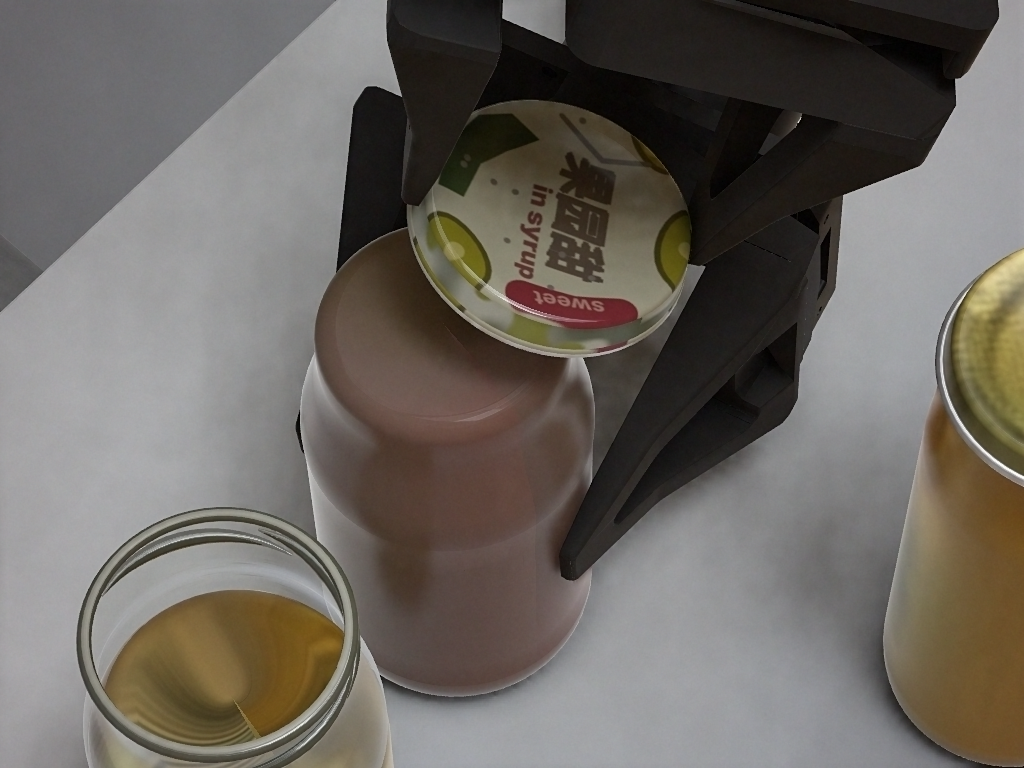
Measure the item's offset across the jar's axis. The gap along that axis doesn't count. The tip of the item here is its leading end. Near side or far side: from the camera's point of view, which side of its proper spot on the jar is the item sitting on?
Far side
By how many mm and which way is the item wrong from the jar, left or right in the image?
21.6 mm right
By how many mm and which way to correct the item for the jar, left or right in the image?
21.6 mm left
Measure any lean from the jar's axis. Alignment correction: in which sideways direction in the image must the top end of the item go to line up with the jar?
Left
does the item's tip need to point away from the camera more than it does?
yes
